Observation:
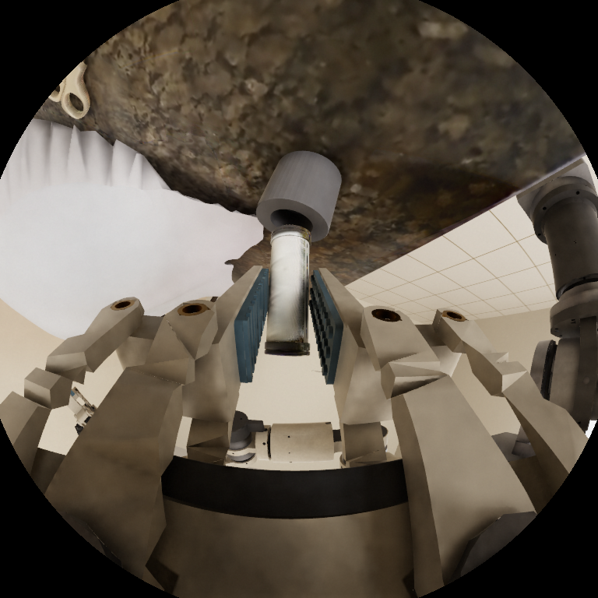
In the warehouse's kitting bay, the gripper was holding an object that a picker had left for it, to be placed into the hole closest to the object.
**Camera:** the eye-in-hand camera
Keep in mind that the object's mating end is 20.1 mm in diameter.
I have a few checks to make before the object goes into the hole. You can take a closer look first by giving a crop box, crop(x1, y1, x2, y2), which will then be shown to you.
crop(160, 150, 380, 370)
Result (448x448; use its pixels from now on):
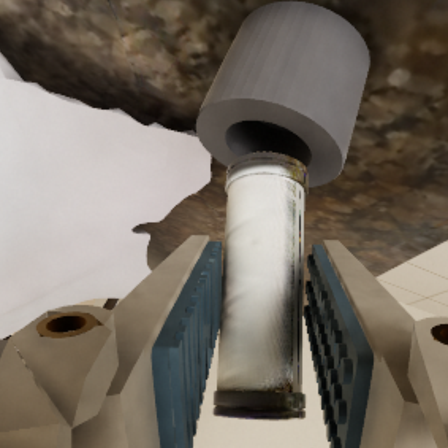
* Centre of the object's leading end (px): (267, 172)
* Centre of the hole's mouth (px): (267, 148)
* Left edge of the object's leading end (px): (227, 167)
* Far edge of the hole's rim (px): (260, 168)
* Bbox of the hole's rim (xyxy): [225, 120, 311, 172]
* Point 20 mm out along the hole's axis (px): (244, 216)
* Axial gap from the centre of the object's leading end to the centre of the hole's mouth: 7.1 mm
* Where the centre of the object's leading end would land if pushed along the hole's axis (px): (275, 149)

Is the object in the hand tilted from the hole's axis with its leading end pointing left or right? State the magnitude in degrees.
Left, 14 degrees

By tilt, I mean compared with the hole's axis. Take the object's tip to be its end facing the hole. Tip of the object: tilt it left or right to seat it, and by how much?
Right by 14°
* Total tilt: 14 degrees
